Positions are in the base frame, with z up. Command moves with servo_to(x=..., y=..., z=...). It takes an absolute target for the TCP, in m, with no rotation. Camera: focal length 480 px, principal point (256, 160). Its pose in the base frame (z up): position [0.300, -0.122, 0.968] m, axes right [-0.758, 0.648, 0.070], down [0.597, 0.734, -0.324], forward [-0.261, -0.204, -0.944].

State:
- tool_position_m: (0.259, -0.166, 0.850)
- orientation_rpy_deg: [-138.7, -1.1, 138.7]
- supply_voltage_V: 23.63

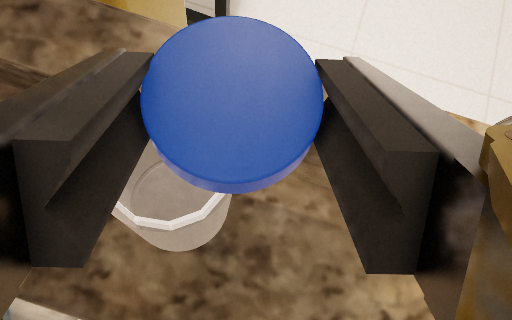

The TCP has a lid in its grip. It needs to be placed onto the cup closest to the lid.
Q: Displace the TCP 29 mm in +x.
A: servo_to(x=0.288, y=-0.166, z=0.850)

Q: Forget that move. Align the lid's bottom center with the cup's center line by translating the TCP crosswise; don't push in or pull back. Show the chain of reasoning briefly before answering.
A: Now at (0.259, -0.166, 0.850)
Move by (0.020, -0.007, 0.000)
x: 0.259 + 0.020 = 0.279
y: -0.166 - 0.007 = -0.173
z: 0.850 + 0.000 = 0.850
Answer: servo_to(x=0.279, y=-0.173, z=0.850)
